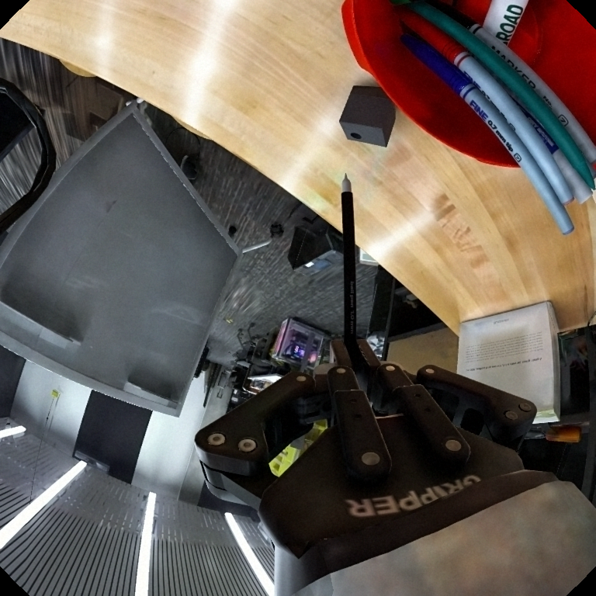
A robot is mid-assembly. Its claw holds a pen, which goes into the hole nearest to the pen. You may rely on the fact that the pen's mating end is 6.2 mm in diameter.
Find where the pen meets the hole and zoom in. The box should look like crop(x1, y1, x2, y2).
crop(290, 110, 390, 210)
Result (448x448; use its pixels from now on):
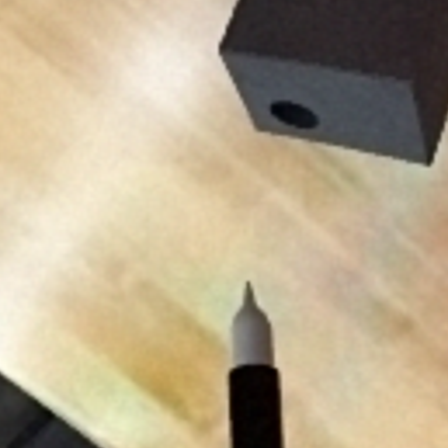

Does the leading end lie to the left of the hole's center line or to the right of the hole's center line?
Right

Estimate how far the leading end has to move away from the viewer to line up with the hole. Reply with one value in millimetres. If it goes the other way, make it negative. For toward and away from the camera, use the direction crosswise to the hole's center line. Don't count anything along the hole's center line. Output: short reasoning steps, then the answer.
Leading end at [248, 282], hole at [294, 115]
Gap along the axis ≈ 31.7 mm
Pushed straight in, it lands at [311, 105]
Its miss has a component of 14.6 px toward the viewer
Scale that way ≈ 2.9 px/mm
Offset = 14.6 / 2.9 = 5.0 mm
So: 5.0

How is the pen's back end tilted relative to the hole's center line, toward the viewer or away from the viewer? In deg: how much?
11° toward

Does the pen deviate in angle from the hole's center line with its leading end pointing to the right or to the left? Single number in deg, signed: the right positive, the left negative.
-20

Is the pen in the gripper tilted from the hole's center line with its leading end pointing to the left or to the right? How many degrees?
20° left

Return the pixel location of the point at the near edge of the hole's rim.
[298, 104]

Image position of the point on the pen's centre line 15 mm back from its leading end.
[253, 374]

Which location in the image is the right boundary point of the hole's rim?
[319, 124]

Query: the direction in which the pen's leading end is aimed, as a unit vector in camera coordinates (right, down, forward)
[0.00, -1.00, 0.05]

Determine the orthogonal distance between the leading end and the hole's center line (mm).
5.4

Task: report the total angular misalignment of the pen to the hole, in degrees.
22
